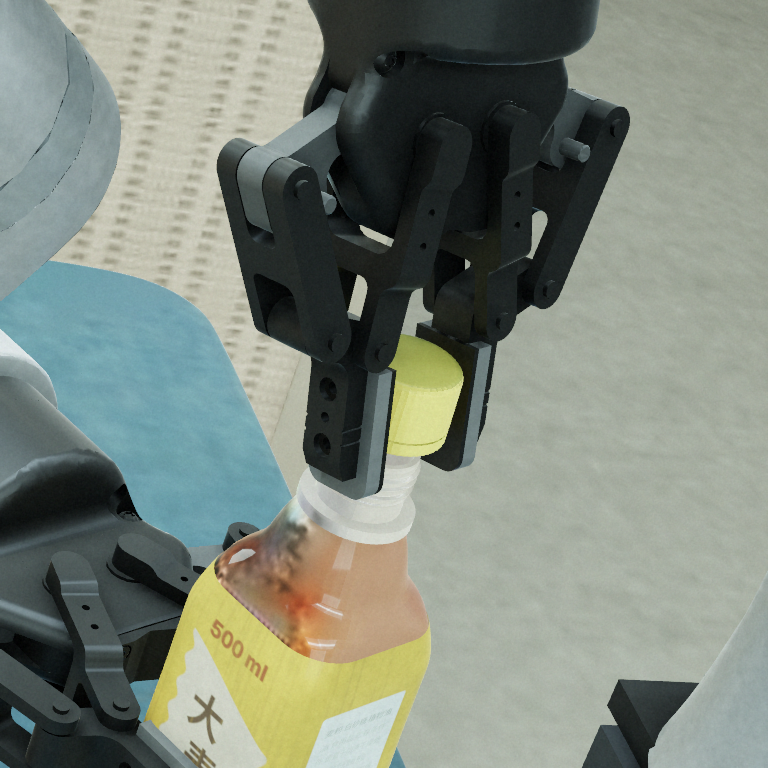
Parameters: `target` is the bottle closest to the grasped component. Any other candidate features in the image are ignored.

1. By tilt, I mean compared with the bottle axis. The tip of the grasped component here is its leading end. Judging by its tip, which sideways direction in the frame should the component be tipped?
Left
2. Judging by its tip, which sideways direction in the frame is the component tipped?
Right
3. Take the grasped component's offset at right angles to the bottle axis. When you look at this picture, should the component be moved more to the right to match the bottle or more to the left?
left
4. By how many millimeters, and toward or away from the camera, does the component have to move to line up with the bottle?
1.3 mm away from the camera.
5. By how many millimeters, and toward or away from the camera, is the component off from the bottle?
1.3 mm toward the camera.
